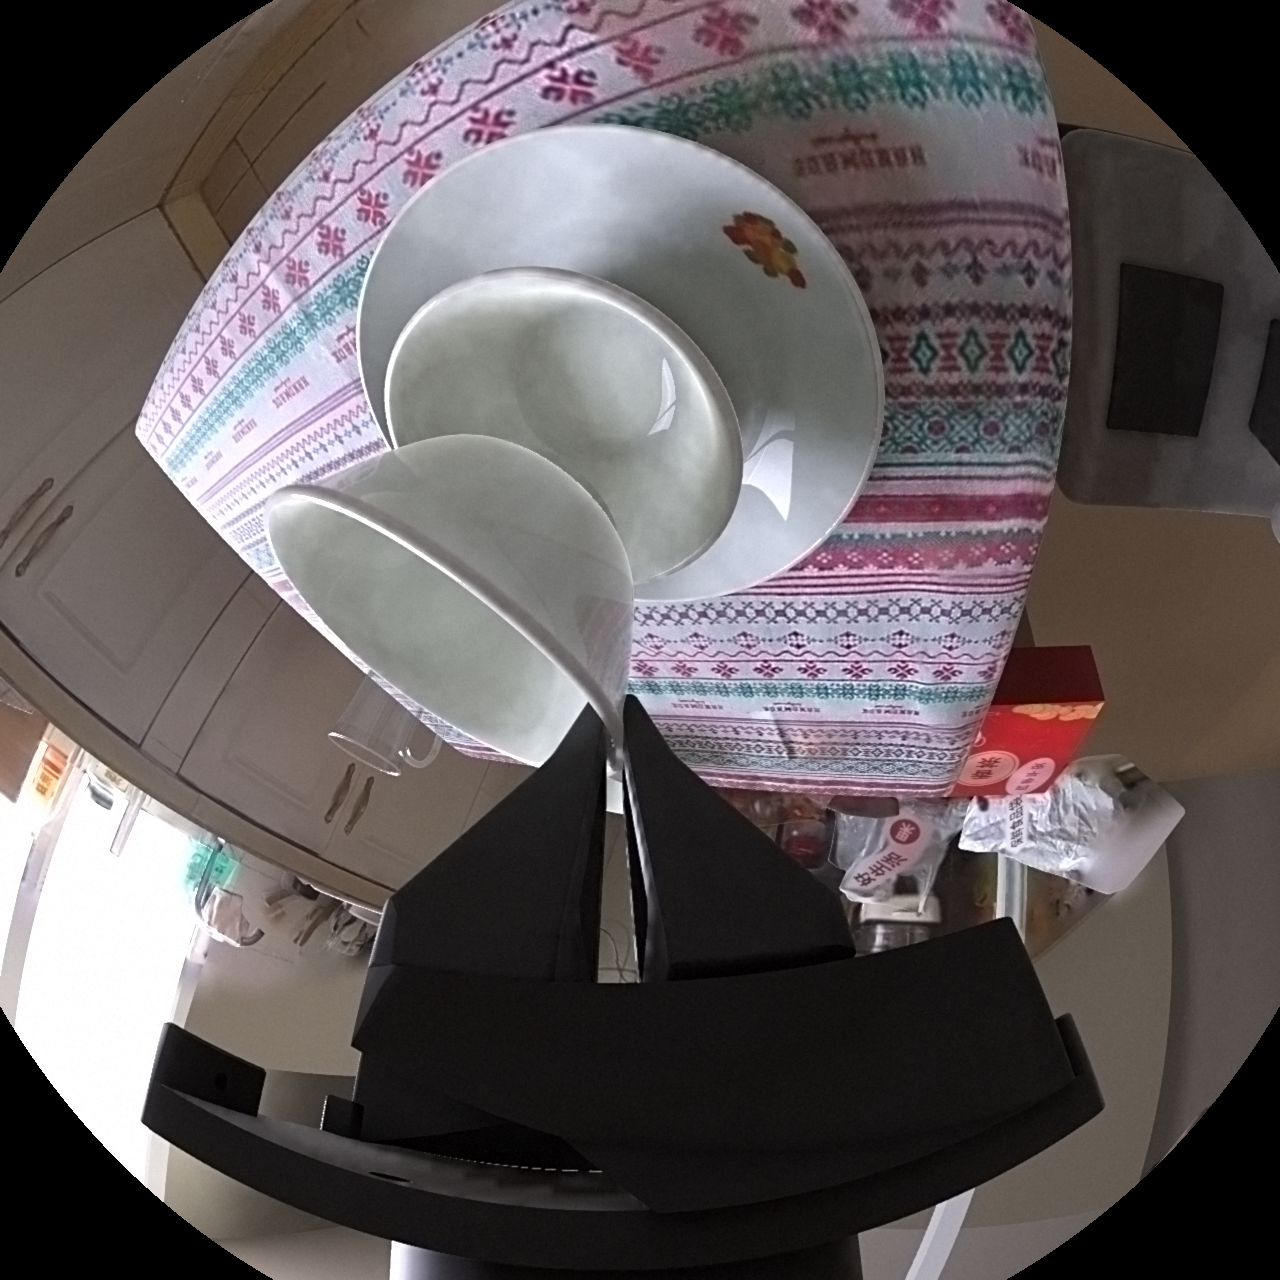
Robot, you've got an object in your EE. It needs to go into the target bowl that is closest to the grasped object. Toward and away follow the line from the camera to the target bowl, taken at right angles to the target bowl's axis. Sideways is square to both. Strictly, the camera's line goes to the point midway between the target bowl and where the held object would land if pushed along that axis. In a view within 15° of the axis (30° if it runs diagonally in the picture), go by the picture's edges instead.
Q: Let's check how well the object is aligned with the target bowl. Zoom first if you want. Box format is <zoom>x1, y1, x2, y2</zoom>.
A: <zoom>350, 90, 1030, 770</zoom>
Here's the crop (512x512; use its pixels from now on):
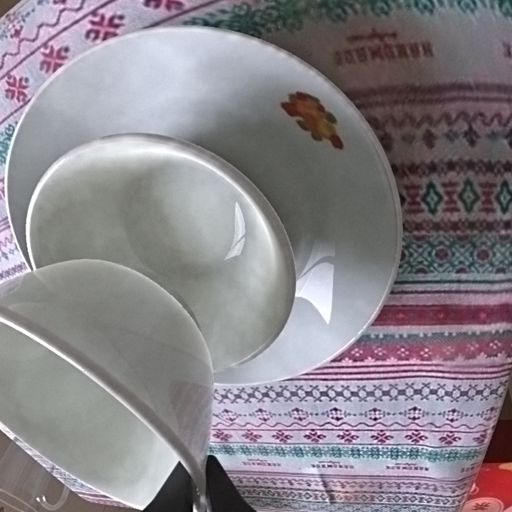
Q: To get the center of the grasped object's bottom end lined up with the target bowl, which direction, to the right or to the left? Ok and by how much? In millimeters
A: left, 7.3 mm
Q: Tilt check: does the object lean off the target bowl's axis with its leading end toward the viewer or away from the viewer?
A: toward
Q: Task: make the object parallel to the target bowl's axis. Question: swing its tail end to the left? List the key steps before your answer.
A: Leading end at [139, 320]
50 mm back along its center line: [63, 421]
If it were straight, that would be at [82, 426]
The difference has a component of 18.8 px to the left
At about 3.08 px/mm, that's 18.8 / 3.08 = 6.1 mm
Its tail end leans asin(6.1 / 50) = 7° that way, so its leading end points to the right
Final answer: no
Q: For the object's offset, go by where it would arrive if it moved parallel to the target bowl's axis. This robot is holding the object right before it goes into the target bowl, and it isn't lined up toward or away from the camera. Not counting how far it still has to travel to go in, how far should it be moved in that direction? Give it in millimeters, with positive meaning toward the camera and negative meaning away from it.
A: +14.6 mm
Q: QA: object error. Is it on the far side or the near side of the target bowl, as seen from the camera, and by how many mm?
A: Far side, 14.6 mm
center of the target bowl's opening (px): [145, 276]
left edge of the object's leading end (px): [85, 280]
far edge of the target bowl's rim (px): [104, 346]
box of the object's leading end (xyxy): [84, 262, 202, 369]
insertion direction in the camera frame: [0.25, -0.80, 0.55]
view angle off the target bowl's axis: 43°
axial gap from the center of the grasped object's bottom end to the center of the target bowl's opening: 7.1 mm
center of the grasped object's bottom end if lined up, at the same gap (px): [137, 287]
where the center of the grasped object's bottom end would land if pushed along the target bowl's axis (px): [146, 309]
